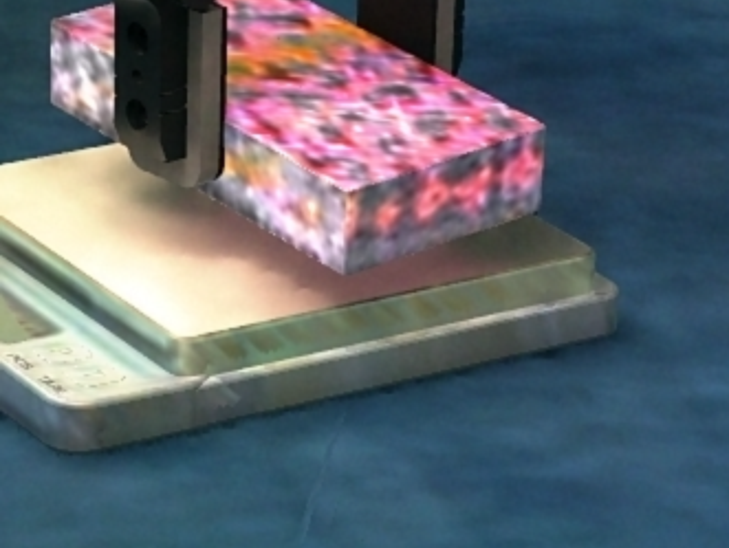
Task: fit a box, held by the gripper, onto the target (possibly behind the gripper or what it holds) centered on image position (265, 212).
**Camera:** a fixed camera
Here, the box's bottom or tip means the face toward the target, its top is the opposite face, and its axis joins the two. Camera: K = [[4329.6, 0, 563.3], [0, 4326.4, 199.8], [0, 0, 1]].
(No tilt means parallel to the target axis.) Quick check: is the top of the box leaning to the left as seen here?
No.
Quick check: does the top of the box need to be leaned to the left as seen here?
Yes.
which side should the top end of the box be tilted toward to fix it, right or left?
left
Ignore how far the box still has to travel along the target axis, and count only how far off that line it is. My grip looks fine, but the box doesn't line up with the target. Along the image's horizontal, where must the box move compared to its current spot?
To the left of it.
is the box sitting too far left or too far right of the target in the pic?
too far right
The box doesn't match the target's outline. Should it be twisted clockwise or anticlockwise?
clockwise
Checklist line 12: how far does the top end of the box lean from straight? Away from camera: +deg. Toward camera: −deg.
-4°
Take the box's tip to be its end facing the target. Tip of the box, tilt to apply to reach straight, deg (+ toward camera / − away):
4°
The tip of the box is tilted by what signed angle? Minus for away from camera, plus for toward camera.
-4°
